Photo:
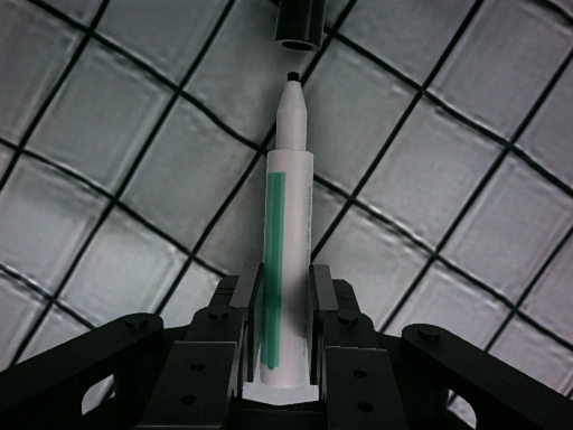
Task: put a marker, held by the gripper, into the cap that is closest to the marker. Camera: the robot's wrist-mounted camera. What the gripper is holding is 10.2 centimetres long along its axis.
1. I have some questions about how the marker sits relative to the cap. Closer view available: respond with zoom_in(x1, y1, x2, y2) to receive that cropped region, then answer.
zoom_in(210, 20, 370, 180)
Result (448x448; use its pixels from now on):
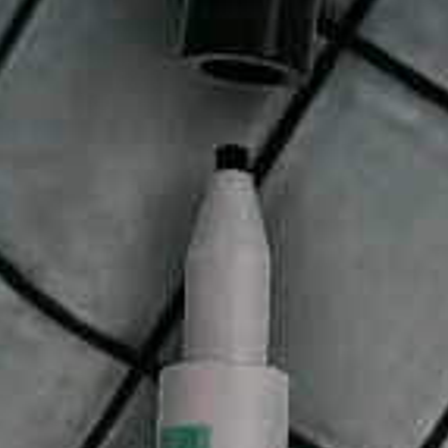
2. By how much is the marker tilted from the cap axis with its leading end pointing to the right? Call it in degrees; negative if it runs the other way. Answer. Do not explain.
-5
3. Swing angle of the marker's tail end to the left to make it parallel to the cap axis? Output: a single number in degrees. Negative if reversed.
+5
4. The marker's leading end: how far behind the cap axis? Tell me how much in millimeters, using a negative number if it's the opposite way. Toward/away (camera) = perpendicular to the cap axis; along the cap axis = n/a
+1.9
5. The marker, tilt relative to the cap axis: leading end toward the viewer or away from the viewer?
Away
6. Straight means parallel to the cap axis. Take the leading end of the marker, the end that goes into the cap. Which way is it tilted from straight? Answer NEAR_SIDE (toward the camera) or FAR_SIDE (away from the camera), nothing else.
FAR_SIDE
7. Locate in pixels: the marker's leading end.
(232, 150)
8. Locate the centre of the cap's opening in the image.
(243, 72)
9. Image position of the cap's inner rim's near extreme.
(244, 62)
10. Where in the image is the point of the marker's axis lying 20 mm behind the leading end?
(226, 314)
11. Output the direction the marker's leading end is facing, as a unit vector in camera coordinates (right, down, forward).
[0.04, -1.00, 0.06]
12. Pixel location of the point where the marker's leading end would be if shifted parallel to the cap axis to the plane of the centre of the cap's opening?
(241, 76)
